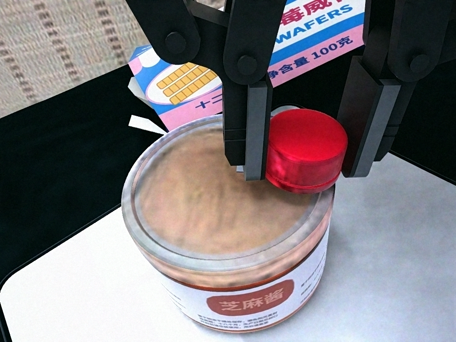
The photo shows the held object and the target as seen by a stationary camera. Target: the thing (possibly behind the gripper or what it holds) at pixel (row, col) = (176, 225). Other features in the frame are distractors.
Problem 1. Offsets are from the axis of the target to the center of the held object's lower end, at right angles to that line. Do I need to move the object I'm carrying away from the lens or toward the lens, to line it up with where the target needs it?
I need to move it away from the lens.

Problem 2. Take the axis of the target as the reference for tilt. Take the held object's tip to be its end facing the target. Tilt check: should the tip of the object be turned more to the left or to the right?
right

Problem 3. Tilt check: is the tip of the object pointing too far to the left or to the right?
left

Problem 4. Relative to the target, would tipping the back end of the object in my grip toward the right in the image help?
No

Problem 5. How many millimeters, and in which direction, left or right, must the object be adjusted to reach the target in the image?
29 mm, left

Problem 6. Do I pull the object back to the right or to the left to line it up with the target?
left
